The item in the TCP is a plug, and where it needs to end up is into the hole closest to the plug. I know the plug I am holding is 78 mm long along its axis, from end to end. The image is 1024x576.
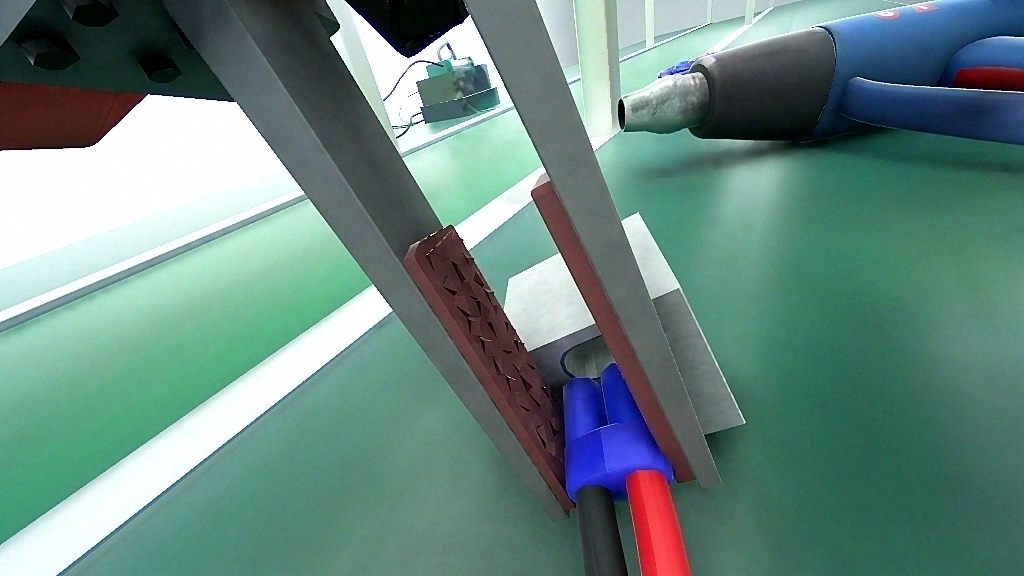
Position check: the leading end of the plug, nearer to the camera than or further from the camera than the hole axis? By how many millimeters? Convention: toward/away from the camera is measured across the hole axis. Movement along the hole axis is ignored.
Further, 6.6 mm
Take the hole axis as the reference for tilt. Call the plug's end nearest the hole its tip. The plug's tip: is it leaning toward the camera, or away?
away
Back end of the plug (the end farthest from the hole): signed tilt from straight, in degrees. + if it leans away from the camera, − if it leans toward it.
-3°
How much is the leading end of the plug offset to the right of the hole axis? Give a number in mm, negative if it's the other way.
-2.6
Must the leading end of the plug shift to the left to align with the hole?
No
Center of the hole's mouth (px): (607, 354)
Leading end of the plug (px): (600, 382)
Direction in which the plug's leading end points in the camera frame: [0.08, -0.50, 0.86]
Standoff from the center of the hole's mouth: 1.3 mm
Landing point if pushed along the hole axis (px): (599, 377)
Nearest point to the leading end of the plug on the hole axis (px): (608, 359)
